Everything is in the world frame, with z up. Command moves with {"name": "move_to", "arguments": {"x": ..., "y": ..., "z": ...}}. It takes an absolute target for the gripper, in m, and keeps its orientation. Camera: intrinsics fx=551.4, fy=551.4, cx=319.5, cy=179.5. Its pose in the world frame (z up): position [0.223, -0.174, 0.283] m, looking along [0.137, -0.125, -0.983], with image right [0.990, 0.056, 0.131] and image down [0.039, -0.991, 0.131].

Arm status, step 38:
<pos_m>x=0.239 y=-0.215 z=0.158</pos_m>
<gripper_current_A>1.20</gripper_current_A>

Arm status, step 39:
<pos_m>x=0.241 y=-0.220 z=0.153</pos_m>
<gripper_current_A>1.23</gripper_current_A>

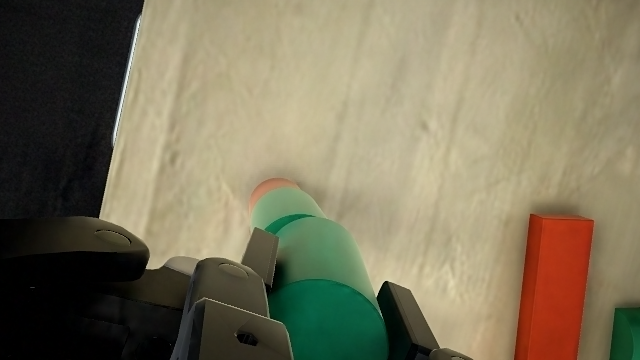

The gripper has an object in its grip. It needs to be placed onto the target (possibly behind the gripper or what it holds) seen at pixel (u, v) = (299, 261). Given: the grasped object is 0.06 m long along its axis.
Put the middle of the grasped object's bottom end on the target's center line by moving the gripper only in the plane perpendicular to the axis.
{"name": "move_to", "arguments": {"x": 0.237, "y": -0.220, "z": 0.153}}
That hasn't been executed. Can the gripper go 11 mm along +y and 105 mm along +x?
{"name": "move_to", "arguments": {"x": 0.346, "y": -0.209, "z": 0.153}}
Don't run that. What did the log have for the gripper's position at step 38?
x=0.239 y=-0.215 z=0.158
